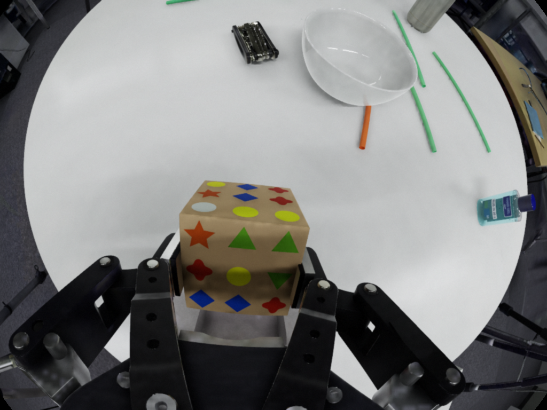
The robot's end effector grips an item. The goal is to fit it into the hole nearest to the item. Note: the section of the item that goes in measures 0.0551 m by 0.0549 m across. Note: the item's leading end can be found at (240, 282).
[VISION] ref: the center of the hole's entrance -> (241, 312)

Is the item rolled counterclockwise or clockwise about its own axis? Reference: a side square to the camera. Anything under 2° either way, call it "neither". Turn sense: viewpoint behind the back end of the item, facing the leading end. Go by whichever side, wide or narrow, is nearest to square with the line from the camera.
neither
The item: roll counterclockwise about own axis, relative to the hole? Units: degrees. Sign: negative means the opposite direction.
0.9
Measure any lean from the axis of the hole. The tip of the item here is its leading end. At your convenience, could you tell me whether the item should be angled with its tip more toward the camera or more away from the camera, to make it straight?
Toward
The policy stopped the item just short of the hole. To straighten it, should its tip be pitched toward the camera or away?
Its tip should be pitched toward the camera.
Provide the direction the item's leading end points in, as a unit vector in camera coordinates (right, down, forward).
[-0.11, 0.93, 0.35]
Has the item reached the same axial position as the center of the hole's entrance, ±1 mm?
no
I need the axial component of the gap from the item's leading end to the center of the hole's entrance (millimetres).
25.7
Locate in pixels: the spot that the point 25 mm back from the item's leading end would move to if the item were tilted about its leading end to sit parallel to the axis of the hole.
(242, 246)
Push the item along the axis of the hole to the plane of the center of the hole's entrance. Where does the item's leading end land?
(238, 312)
